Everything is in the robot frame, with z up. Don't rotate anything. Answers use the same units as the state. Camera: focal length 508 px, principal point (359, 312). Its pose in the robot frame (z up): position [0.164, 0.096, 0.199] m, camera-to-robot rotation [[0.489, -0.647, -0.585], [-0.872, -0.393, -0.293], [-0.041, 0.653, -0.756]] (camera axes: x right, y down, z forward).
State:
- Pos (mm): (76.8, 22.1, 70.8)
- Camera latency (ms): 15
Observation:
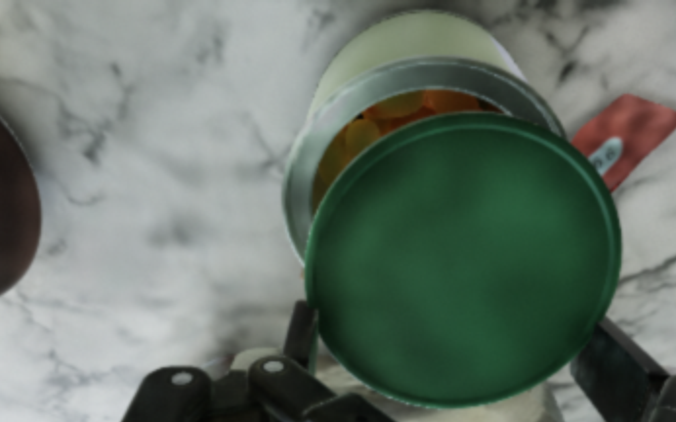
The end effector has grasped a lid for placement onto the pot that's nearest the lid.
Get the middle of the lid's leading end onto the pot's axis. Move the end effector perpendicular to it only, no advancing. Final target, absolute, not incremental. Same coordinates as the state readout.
(81.5, 36.7, 70.8)
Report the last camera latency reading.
15 ms
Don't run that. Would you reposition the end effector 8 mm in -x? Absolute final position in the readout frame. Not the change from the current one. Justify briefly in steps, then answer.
Now at (76.8, 22.1, 70.8)
Move by (-8.0, 0.0, 0.0)
x: 76.8 - 8.0 = 68.8
y: 22.1 + 0.0 = 22.1
z: 70.8 + 0.0 = 70.8
So: (68.8, 22.1, 70.8)
